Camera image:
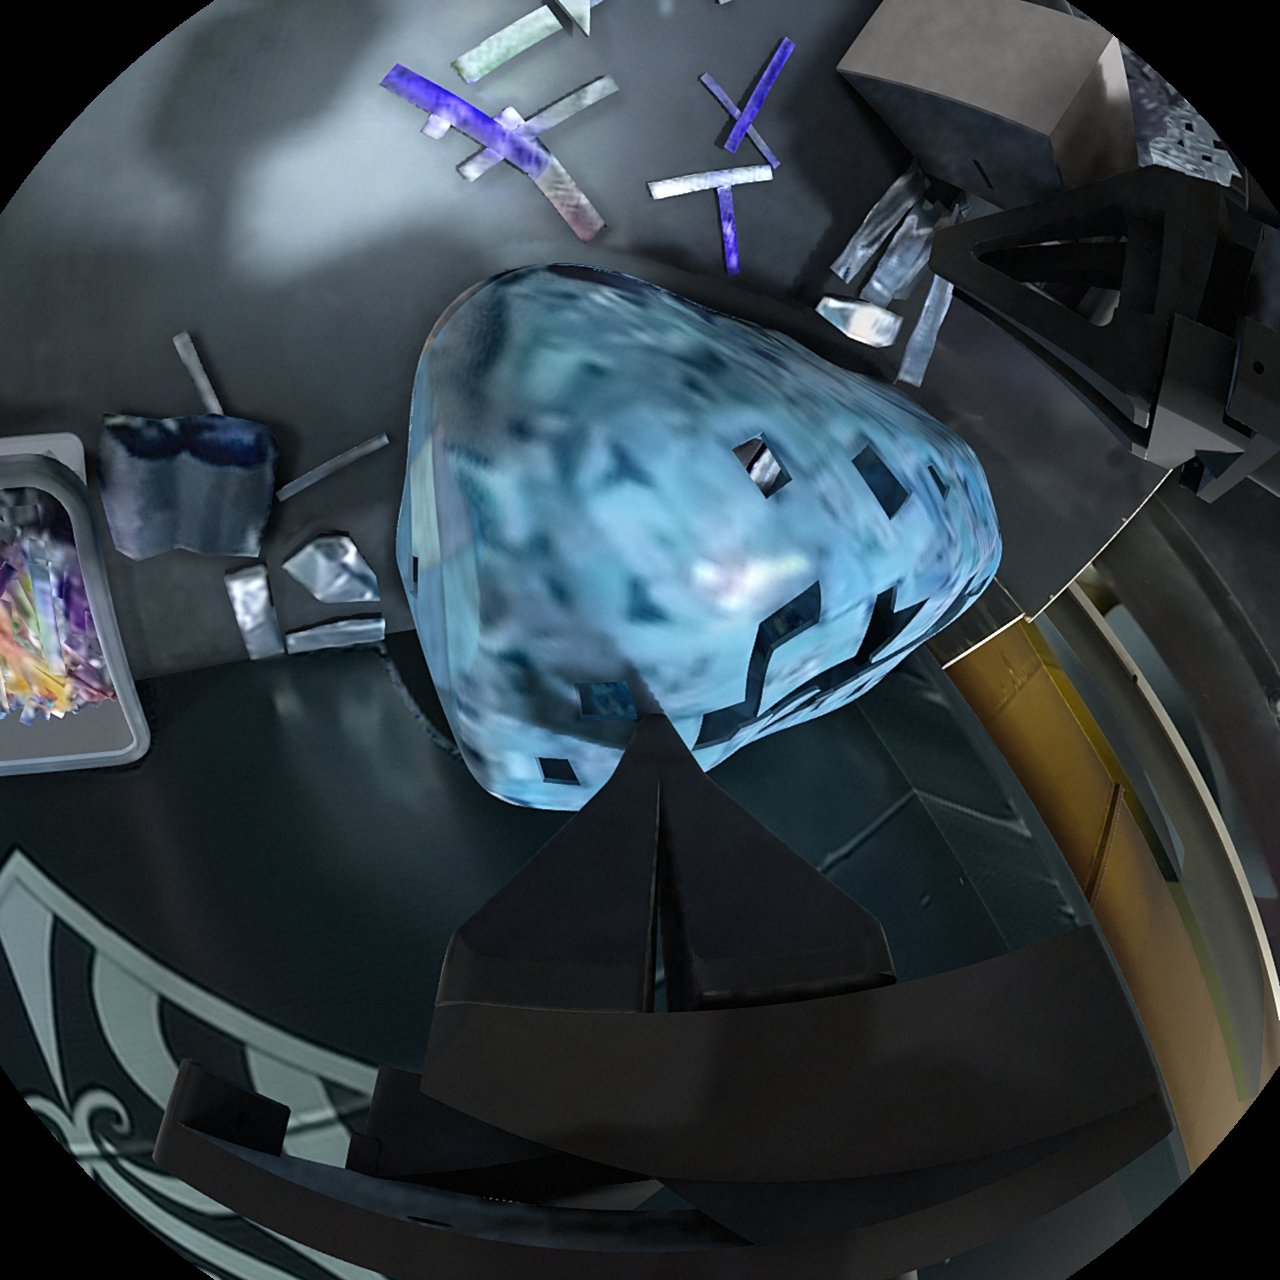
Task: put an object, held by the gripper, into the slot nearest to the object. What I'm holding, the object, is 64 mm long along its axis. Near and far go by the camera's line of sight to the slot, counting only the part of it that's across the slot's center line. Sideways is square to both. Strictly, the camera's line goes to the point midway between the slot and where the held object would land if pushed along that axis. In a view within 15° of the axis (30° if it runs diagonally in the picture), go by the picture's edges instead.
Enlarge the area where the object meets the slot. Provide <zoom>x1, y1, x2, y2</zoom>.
<zoom>770, 110, 1050, 390</zoom>
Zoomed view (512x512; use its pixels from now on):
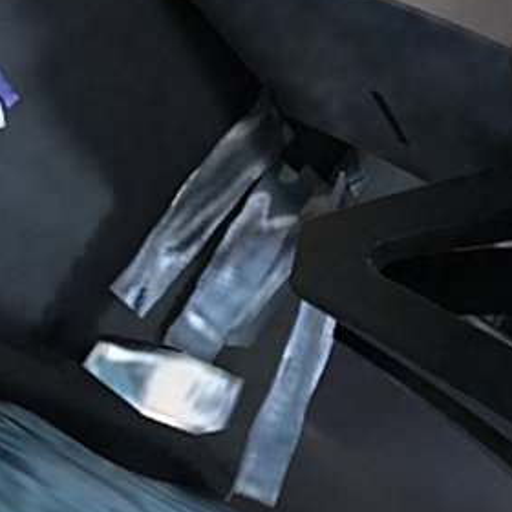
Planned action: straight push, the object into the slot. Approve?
No. Swing the object's tail end 14 degrees left and 9 degrees away from the camera, pivoting on its leading end. Shift the object 2.4 mm left. Then push it straight in.
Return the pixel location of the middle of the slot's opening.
x=391, y=118
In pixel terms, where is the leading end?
x=356, y=195
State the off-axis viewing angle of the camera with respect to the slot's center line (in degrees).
69
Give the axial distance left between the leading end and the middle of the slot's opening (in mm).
17.7
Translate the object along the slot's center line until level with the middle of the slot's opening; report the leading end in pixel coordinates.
x=402, y=127
